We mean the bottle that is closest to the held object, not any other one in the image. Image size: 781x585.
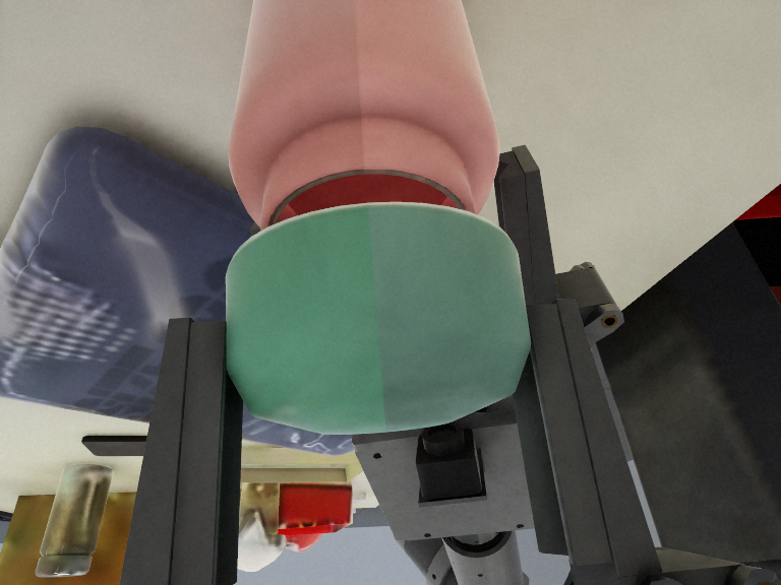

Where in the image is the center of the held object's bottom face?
[373, 271]

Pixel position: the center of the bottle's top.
[370, 241]

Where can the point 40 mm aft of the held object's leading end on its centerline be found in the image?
[386, 427]

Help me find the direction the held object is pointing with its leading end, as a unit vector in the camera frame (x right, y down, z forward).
[-0.08, -0.93, 0.35]

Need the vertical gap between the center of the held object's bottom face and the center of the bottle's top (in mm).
8.0 mm

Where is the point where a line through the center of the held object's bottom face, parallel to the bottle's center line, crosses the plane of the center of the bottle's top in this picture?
[372, 247]

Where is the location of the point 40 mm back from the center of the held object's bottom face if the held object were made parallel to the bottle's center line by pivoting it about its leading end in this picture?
[382, 420]

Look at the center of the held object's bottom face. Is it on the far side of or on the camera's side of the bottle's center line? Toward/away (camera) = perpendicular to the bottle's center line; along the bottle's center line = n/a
Far side

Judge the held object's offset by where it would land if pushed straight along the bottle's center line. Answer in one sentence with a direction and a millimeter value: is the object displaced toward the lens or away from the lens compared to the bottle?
It is displaced 2.9 mm away from the lens.

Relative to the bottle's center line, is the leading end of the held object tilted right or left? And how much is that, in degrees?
Left, 1°

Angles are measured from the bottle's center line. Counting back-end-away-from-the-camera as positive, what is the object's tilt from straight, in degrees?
11 degrees

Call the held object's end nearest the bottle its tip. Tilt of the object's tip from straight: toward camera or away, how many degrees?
Toward, 11°

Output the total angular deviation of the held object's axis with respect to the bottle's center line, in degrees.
11°
